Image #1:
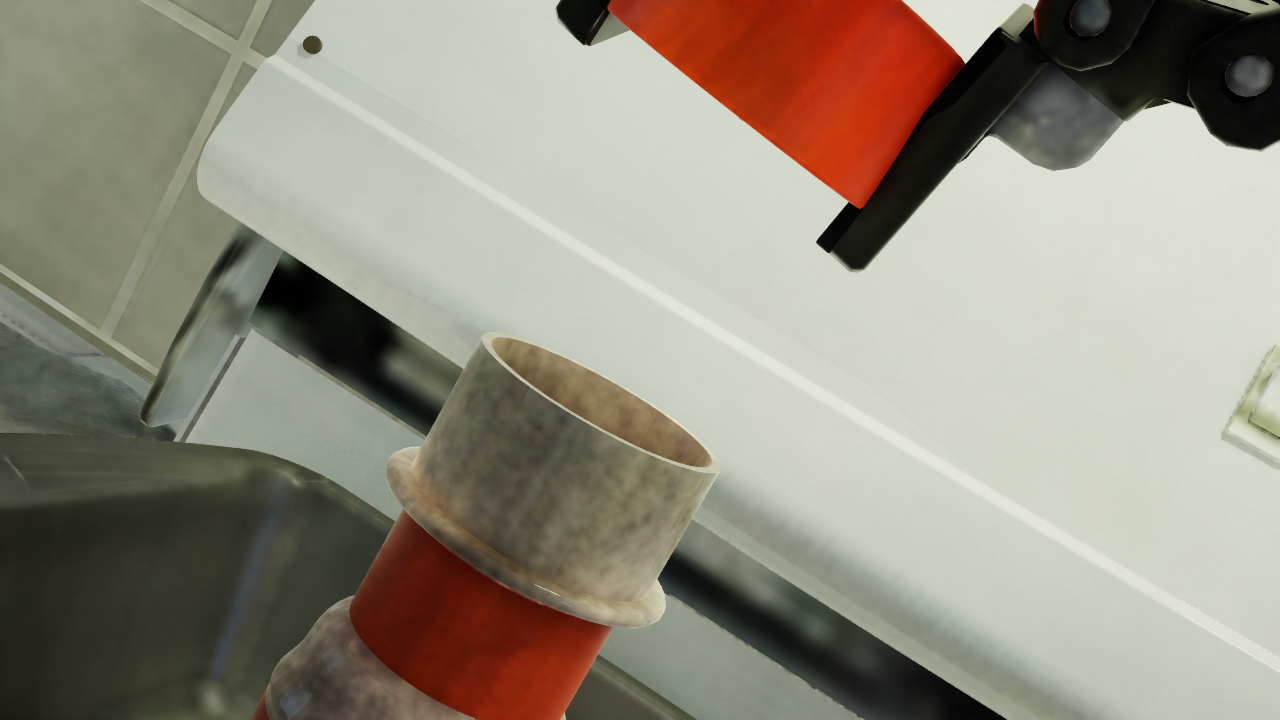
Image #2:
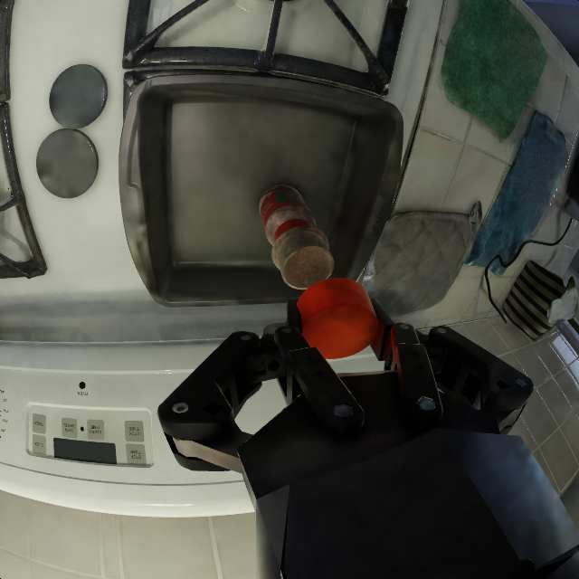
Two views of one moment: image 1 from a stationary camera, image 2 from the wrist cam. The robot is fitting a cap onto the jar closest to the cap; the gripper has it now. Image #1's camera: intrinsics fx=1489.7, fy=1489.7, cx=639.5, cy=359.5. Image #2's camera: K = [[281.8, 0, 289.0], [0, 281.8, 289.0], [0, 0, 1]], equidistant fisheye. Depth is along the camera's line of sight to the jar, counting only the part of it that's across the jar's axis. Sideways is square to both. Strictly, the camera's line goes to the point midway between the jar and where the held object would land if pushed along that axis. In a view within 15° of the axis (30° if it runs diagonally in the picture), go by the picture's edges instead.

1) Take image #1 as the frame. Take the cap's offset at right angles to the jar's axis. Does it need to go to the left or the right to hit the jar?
right
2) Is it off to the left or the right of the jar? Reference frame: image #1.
left
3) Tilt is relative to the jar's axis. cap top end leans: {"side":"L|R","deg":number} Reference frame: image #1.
{"side":"R","deg":9}
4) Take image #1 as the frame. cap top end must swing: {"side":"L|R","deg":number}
{"side":"L","deg":9}
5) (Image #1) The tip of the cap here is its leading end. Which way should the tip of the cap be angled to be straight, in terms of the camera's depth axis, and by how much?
Toward the camera, 2°
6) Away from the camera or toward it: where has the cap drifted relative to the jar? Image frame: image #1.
Toward it
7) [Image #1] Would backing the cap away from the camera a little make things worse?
No
